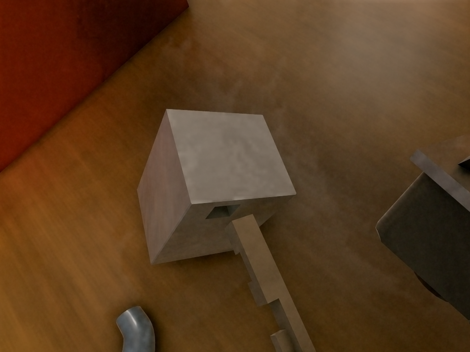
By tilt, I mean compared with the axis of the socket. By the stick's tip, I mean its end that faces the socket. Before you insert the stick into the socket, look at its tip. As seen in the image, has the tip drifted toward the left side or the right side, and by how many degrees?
The left side, 6 degrees
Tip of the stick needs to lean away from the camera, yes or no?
Yes
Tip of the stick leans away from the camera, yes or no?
No
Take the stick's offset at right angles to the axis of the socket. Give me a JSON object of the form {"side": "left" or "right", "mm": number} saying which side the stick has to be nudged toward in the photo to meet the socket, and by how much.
{"side": "left", "mm": 4.6}
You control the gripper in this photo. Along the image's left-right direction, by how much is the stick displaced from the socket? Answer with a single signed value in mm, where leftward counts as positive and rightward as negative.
-4.6 mm
